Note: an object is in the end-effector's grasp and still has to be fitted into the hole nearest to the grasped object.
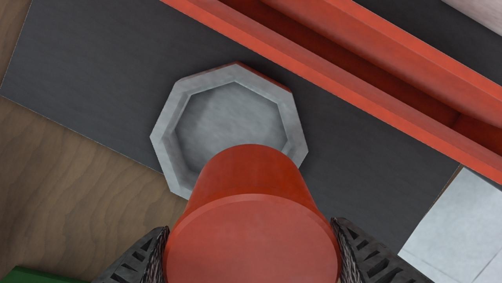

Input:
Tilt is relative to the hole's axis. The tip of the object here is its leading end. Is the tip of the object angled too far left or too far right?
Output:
Too far left
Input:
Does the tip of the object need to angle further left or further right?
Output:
Further right
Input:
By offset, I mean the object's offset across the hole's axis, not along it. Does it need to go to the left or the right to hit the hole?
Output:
left
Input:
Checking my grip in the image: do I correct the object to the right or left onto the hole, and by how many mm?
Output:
Left, 8.6 mm
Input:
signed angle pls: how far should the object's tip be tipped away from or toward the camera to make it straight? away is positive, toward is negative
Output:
+9°
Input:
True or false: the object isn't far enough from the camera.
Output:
False
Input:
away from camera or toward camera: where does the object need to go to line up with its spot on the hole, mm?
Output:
toward camera, 5.6 mm
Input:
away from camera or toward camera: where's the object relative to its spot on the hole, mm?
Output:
away from camera, 5.6 mm
